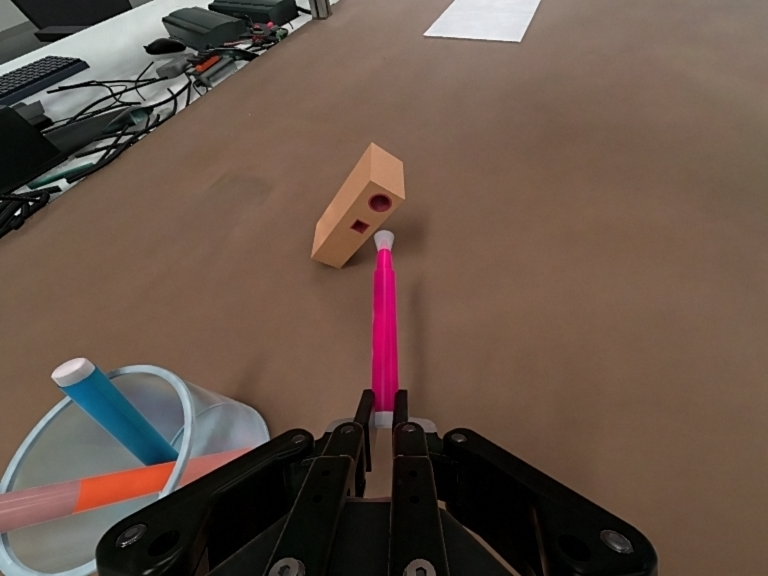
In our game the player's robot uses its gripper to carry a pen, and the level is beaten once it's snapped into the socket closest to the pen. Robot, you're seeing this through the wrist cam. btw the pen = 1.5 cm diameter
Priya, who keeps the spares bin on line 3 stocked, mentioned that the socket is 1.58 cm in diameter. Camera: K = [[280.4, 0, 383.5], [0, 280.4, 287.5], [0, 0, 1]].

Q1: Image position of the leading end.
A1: (384, 235)
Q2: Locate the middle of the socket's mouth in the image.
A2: (380, 203)
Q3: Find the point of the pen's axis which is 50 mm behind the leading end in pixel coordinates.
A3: (384, 292)
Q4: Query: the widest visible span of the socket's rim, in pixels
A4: 20 px
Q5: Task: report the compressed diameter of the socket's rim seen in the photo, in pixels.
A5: 15 px
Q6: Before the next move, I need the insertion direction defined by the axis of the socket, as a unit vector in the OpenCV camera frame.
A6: [0.00, -0.85, 0.53]
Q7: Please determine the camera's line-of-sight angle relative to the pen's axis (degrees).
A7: 48 degrees
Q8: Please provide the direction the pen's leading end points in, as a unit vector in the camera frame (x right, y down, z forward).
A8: [0.00, -0.85, 0.52]
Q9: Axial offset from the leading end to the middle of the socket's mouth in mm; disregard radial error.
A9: 33.5 mm
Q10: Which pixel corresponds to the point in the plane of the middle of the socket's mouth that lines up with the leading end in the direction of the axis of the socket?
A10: (384, 204)
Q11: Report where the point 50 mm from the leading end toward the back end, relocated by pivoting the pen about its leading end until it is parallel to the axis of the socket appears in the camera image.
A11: (384, 292)
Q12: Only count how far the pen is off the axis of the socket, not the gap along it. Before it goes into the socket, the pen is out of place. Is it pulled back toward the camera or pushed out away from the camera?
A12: Pushed out
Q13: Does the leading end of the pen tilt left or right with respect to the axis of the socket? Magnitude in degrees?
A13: 0 degrees
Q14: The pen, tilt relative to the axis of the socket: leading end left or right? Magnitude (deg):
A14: 0 degrees
